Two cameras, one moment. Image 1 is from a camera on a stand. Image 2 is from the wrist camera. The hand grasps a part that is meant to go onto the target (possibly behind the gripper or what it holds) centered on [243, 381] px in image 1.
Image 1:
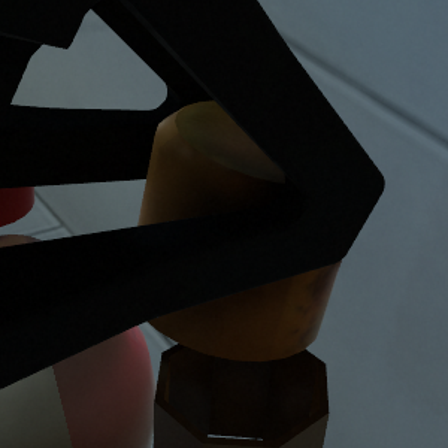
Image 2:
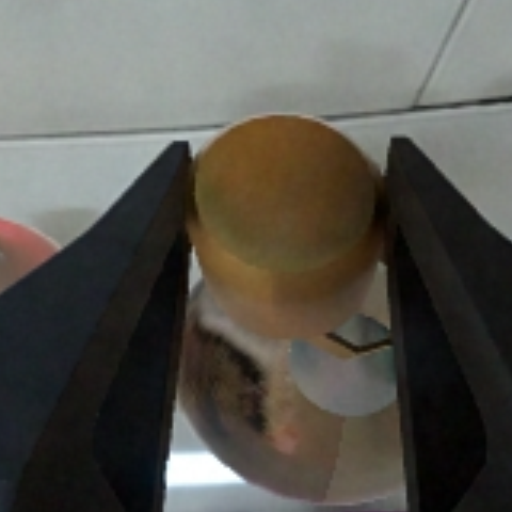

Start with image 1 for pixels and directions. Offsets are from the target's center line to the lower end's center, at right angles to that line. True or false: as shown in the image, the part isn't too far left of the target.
False
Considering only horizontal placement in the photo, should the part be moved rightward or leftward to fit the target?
It should be moved rightward.
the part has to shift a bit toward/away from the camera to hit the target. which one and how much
toward, 15.5 mm
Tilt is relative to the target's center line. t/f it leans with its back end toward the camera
false
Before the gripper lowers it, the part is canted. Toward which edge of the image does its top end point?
Right
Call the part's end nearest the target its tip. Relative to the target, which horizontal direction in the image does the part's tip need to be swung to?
Right
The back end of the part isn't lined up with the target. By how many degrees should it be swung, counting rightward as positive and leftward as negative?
-10°
